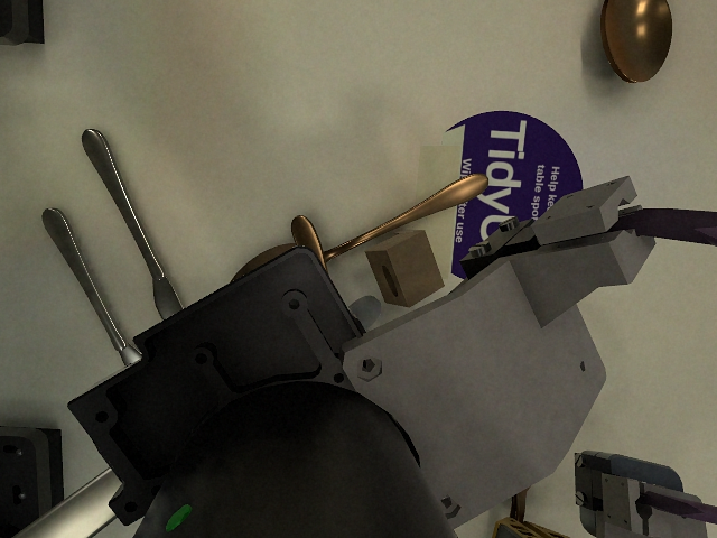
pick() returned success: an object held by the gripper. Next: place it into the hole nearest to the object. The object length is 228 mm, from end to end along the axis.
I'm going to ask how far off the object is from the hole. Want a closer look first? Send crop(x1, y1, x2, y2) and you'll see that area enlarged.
crop(330, 240, 450, 360)
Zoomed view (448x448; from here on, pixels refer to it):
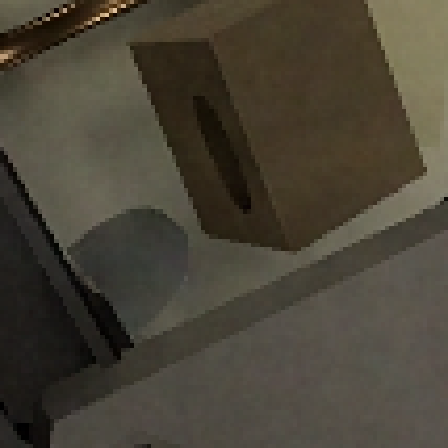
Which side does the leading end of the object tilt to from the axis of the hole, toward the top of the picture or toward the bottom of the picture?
Up
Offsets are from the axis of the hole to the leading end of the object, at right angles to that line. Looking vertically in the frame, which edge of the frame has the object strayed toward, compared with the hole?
The bottom edge
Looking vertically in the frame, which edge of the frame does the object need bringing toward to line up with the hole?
The top edge
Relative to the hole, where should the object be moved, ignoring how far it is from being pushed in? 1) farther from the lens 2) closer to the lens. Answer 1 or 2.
2
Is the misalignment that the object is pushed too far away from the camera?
Yes
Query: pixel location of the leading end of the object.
(179, 232)
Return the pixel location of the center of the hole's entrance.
(222, 154)
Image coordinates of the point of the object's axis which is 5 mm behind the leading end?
(155, 250)
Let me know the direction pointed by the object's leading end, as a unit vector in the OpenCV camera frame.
[0.75, -0.49, 0.45]
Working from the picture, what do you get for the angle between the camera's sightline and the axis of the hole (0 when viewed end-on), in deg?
63 degrees
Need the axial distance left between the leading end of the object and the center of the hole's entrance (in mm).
9.5 mm
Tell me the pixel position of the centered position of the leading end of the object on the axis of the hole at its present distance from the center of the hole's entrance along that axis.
(172, 182)
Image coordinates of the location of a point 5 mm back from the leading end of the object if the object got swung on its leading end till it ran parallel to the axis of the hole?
(153, 247)
